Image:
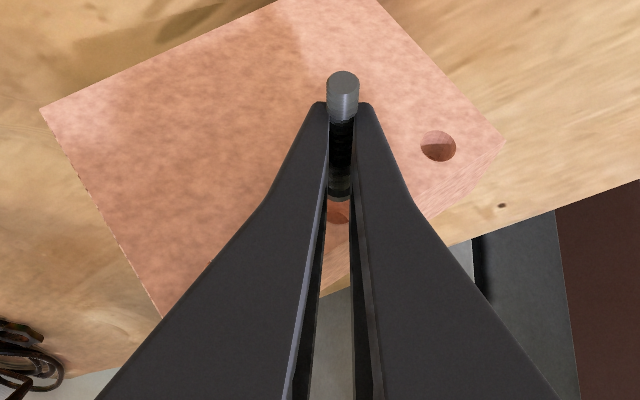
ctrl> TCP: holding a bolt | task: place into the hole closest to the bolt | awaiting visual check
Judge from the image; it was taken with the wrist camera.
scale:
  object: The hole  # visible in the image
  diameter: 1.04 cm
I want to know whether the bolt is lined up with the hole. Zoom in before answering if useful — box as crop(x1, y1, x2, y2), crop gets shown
crop(230, 100, 410, 280)
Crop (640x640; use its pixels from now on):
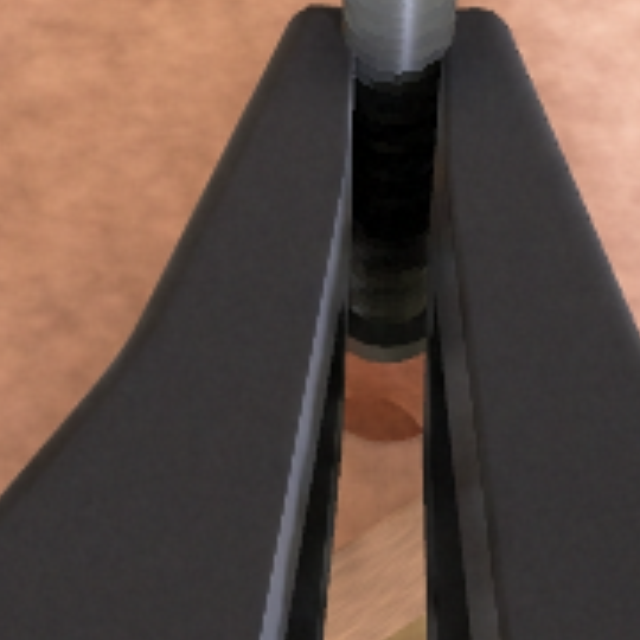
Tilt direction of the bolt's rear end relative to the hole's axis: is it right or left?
left
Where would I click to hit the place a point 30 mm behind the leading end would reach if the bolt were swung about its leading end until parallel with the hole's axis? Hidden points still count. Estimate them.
[446, 60]
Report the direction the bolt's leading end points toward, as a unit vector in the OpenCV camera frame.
[0.01, 0.43, 0.90]
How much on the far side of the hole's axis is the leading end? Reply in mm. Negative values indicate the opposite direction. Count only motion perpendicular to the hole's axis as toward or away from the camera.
-3.8
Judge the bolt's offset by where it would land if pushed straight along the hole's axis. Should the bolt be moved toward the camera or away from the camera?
away from the camera
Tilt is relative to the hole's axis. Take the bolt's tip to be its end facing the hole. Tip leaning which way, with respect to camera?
Away from the camera.
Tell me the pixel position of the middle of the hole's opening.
[384, 378]
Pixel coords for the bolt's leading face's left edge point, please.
[324, 303]
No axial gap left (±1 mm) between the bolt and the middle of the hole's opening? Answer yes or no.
no
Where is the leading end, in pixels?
[386, 315]
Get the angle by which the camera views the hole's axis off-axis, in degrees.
26°
